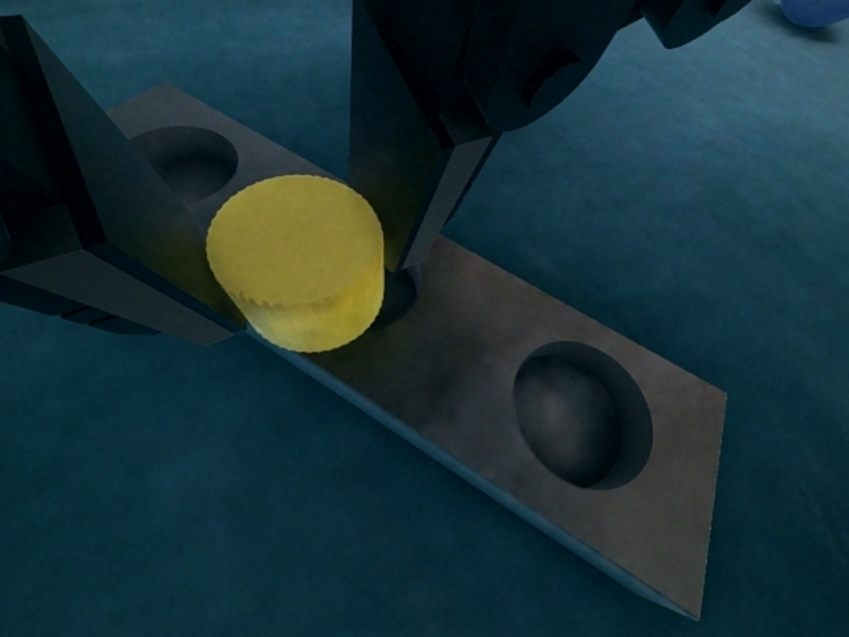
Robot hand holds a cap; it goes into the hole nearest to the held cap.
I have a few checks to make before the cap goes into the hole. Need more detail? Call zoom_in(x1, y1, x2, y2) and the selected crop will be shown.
zoom_in(100, 110, 470, 480)
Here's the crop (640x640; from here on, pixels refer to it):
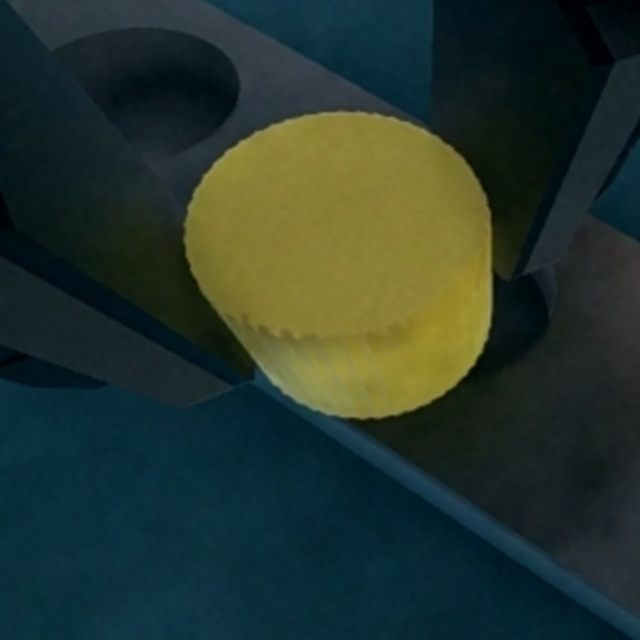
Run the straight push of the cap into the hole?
No. Shift the cap 9.7 mm right and 3.9 mm farther from the camera. Then guide it straight in.
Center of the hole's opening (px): (445,280)
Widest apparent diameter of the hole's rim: 230 px
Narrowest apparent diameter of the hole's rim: 187 px
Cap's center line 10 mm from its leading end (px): (360,266)
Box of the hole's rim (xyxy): [326, 195, 556, 382]
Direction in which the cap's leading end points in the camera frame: [-0.12, 0.44, 0.89]
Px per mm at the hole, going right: 7.3
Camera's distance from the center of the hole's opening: 8.1 cm
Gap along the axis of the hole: 1.4 mm
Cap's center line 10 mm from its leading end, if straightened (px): (360,266)
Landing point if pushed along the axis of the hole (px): (377,317)
